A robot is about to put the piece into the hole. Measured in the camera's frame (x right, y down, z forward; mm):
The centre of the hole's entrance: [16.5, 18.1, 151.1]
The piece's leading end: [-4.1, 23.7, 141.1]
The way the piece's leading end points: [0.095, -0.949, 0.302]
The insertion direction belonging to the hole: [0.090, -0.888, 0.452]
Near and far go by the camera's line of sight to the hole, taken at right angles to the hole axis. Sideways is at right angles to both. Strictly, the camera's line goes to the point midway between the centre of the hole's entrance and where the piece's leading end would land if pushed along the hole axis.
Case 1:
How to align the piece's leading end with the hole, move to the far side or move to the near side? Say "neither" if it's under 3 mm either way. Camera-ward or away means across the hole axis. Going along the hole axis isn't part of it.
Far side
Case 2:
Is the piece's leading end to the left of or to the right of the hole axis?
Left
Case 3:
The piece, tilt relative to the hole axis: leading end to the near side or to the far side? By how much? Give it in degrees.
9 degrees to the near side
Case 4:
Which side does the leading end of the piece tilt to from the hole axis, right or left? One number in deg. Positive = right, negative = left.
1
